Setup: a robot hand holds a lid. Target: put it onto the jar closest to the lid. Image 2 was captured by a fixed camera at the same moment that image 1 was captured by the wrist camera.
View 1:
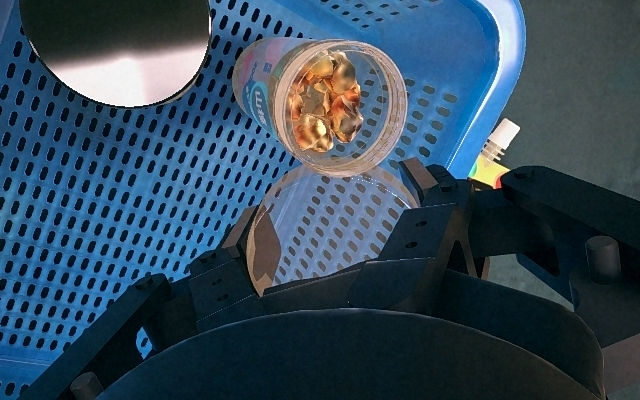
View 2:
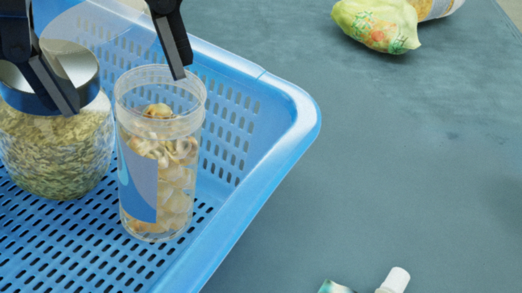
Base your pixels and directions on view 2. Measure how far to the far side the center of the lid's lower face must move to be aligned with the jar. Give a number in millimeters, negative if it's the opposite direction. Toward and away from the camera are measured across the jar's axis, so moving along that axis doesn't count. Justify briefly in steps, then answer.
View 2: leading end at (105,46), jar at (161,90)
View 1: leading end at (338,238), jar at (348,112)
Let g be the gap along the axis, d the offset away from view 2's camera, and s the offset to the right in view 2
s ≈ -29.6 mm
In view 2 it looks 20.2 mm out along the axis: 0.79 g + 0.61 d + 0.03 s = 20.2
In view 1 it looks 12.5 mm out along the axis: 0.43 g - 0.54 d + 0.72 s = 12.5
Solving: g = 46.5 mm, d = -25.6 mm
So: 25.6

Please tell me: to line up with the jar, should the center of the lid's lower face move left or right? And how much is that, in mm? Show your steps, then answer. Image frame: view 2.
Leading end at (105,46), jar at (161,90)
Gap along the axis ≈ 46.6 mm
Pushed straight on, it lands at (108,117)
Its miss has a component of 52.7 px left
Scale that way ≈ 1.78 px/mm
Offset = 52.7 / 1.78 = 29.6 mm
So: 29.6 mm right

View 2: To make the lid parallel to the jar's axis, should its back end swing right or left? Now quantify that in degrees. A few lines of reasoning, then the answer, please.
Leading end at (105,46)
10 mm back along its center line: (96,29)
If it were straight, that would be at (104,29)
The difference has a component of 7.9 px left
At about 2.14 px/mm, that's 7.9 / 2.14 = 3.7 mm
Its back end leans asin(3.7 / 10) = 22° that way, so its leading end points right
So: 22 deg right

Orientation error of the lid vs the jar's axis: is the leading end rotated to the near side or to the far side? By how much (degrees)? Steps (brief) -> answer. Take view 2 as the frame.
Leading end at (105,46)
10 mm back along its center line: (96,29)
If it were straight, that would be at (104,29)
The difference has a component of 0.9 px to the far side
At about 1.12 px/mm, that's 0.9 / 1.12 = 0.8 mm
Its back end leans asin(0.8 / 10) = 5° that way, so its leading end points to the near side
So: 5 deg to the near side
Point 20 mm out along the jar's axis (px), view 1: (370,121)
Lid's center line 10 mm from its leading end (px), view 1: (338,253)
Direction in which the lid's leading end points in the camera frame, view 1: [0.03, -0.36, 0.93]
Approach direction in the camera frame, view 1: [-0.35, -0.33, 0.88]
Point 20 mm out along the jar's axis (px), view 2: (162,62)
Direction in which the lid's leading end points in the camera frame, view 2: [0.24, 0.72, 0.65]
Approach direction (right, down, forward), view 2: [-0.15, 0.73, 0.67]
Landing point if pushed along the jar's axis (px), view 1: (294,192)

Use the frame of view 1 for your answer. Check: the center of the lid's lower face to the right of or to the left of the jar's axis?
Left
